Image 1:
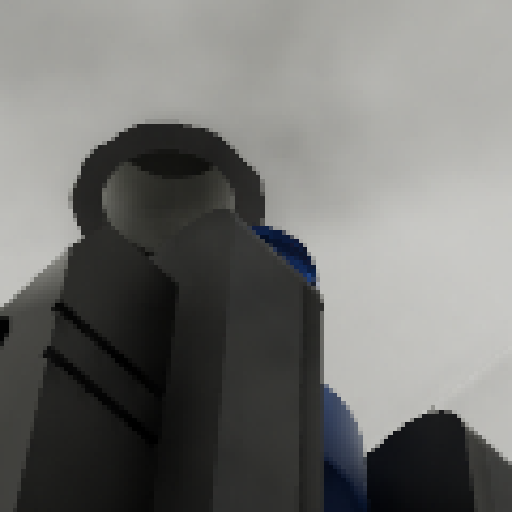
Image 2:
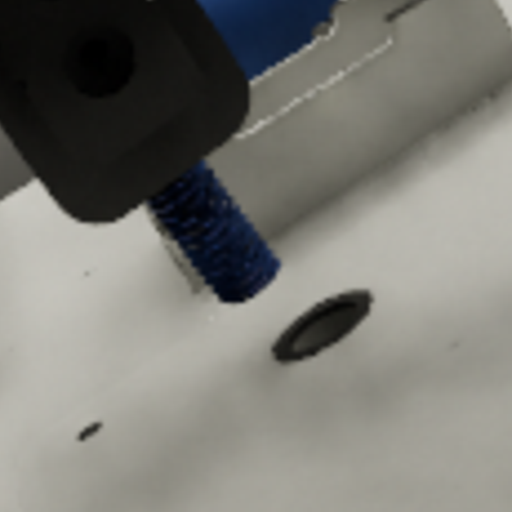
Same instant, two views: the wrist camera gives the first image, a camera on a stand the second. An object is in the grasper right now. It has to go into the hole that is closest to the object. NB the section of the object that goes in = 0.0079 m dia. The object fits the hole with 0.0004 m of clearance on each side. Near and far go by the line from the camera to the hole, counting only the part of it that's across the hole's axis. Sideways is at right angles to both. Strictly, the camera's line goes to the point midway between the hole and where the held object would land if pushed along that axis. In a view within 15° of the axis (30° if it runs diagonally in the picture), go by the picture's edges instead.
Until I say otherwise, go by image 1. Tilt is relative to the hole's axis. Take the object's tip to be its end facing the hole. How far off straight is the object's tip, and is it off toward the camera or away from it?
7°, away from the camera
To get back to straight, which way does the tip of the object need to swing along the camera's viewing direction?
Toward the camera
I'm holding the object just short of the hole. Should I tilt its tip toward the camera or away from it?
Toward the camera.
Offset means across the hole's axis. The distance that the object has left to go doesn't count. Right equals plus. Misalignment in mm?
6 mm
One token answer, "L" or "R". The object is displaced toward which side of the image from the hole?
R
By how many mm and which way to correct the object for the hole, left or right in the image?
6 mm left
